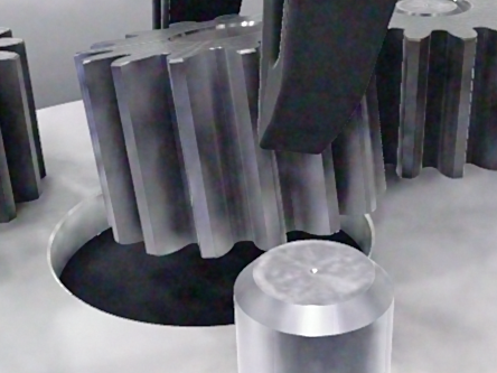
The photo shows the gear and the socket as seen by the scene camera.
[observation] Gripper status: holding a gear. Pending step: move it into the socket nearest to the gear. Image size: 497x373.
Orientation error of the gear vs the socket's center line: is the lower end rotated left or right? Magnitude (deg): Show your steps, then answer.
Lower end at [246, 203]
20 mm back along its center line: [227, 74]
If it were straight, that would be at [241, 78]
The difference has a component of 13.6 px left
At about 6.96 px/mm, that's 13.6 / 6.96 = 2.0 mm
Its back end leans asin(2.0 / 20) = 6° that way, so its lower end points right
=> 6° right
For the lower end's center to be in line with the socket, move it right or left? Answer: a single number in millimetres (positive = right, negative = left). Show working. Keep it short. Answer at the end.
Lower end at [246, 203], socket at [212, 231]
Gap along the axis ≈ 5.3 mm
Pushed straight in, it lands at [248, 233]
Its miss has a component of 36.0 px right
Scale that way ≈ 6.39 px/mm
Offset = 36.0 / 6.39 = 5.6 mm
=> -5.6
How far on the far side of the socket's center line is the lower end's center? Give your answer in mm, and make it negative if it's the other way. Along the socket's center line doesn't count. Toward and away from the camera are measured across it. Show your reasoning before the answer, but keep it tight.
Lower end at [246, 203], socket at [212, 231]
Gap along the axis ≈ 5.3 mm
Pushed straight in, it lands at [248, 233]
Its miss has a component of 4.1 px toward the camera
Scale that way ≈ 3.15 px/mm
Offset = 4.1 / 3.15 = 1.3 mm
=> -1.3
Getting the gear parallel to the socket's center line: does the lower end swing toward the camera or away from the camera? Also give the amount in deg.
9° away
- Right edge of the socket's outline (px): [371, 222]
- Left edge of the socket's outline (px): [50, 240]
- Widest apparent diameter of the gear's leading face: 279 px
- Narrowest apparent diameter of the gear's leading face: 90 px
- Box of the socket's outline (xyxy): [49, 163, 372, 325]
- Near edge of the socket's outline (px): [213, 325]
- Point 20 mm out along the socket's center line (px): [204, 112]
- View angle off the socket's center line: 61°
